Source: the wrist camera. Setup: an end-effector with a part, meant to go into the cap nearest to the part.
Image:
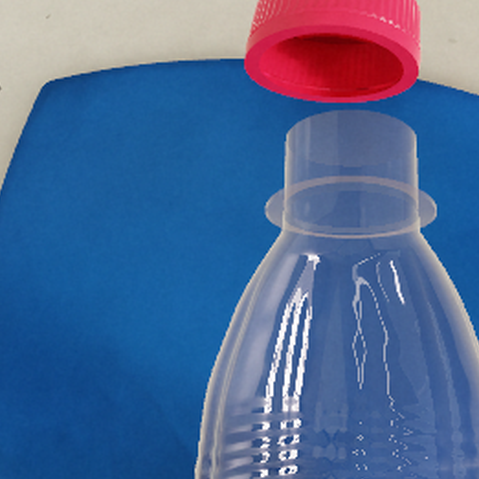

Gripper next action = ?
Swing the part's tail end 4° left and 7° to the far side, pivoting on its leading end. Move the part 5.2 mm left and 9.0 mm to the near side. Then slide it straight in.
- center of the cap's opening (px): (331, 68)
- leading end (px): (351, 140)
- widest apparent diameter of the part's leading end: 130 px
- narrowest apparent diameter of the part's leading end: 57 px
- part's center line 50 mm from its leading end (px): (350, 374)
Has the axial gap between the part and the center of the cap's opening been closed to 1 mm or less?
no
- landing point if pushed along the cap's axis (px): (356, 90)
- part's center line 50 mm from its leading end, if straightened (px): (331, 372)
